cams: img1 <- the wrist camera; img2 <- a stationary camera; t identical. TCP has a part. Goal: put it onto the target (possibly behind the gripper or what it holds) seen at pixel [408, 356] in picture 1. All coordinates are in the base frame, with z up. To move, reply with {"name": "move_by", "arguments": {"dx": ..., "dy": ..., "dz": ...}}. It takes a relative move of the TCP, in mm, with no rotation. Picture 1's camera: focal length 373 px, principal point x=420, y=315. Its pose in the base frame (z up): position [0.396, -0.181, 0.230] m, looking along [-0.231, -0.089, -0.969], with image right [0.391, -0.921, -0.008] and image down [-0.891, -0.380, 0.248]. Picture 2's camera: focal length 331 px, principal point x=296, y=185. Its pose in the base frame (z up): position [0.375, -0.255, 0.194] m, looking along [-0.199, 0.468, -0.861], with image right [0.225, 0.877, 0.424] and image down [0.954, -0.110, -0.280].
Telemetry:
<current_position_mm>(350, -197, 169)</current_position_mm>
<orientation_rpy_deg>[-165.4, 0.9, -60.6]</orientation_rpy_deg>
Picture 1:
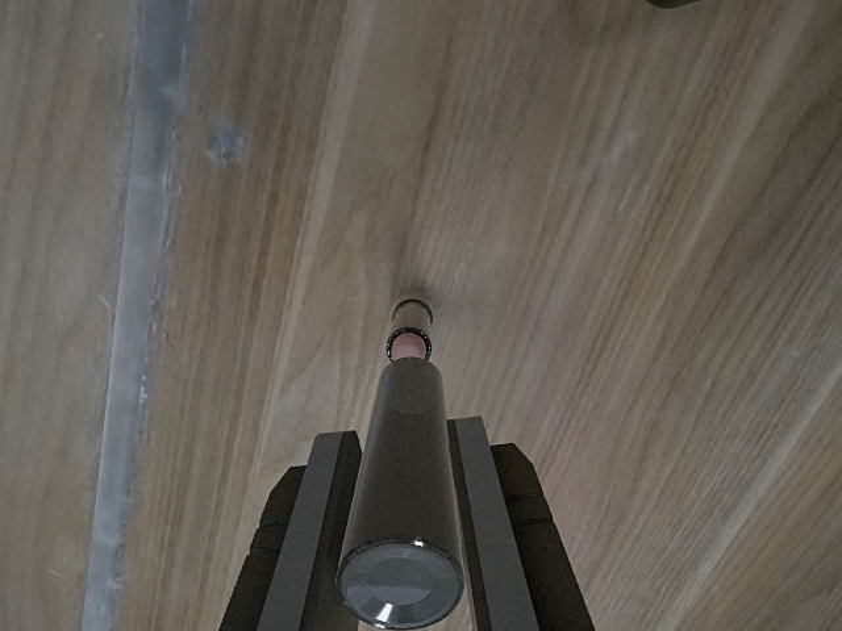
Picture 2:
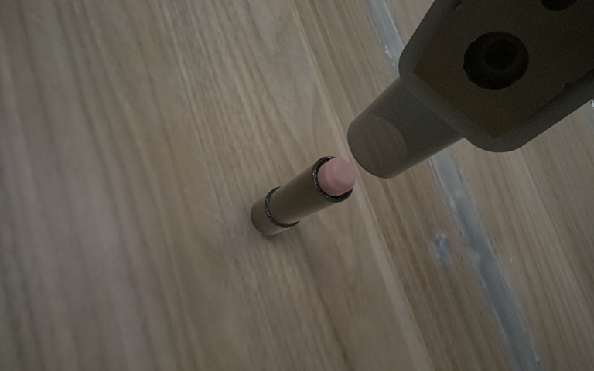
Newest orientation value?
[-165.4, 0.9, -60.6]
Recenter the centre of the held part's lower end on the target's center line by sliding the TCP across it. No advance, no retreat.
{"name": "move_by", "arguments": {"dx": 1, "dy": 2, "dz": 0}}
